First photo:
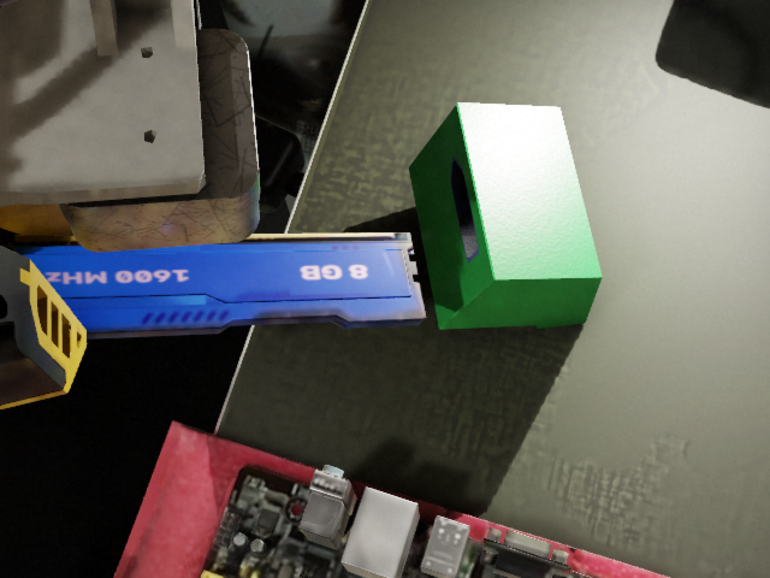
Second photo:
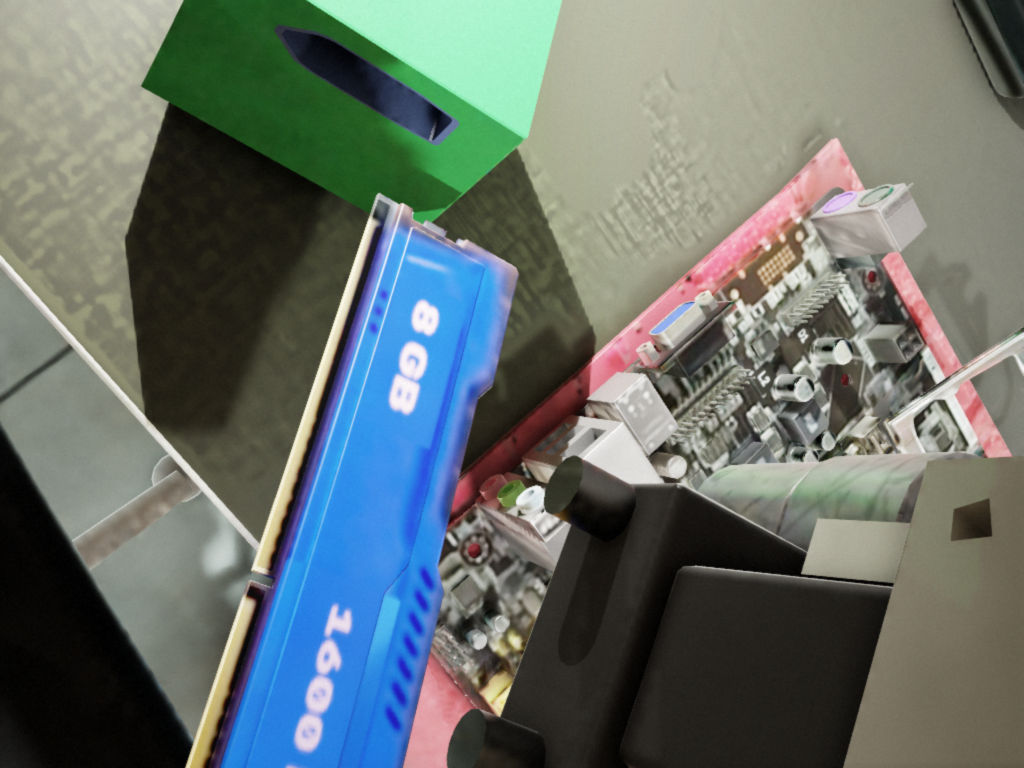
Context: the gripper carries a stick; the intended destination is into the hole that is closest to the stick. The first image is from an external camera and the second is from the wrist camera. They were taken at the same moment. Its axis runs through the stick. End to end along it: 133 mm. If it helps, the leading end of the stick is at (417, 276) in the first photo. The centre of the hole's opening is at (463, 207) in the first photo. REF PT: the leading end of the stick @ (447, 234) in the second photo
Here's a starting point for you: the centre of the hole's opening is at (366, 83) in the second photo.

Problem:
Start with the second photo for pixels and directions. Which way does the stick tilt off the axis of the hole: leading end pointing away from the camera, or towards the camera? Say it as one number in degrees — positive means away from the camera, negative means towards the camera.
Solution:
0
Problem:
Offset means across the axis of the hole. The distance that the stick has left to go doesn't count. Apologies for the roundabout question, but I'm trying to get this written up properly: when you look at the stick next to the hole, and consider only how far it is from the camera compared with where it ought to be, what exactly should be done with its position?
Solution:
Move it closer to the camera
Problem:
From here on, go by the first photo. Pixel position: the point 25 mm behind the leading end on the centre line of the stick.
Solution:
(349, 278)
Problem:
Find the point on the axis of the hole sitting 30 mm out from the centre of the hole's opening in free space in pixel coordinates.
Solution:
(385, 206)
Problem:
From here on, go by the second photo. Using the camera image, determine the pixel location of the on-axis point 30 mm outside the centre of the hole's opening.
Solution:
(324, 197)
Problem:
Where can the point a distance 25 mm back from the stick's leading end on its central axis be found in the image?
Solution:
(418, 337)
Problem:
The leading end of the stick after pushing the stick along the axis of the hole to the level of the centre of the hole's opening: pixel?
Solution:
(470, 151)
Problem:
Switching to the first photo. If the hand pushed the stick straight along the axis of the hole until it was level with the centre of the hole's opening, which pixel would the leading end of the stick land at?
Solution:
(475, 275)
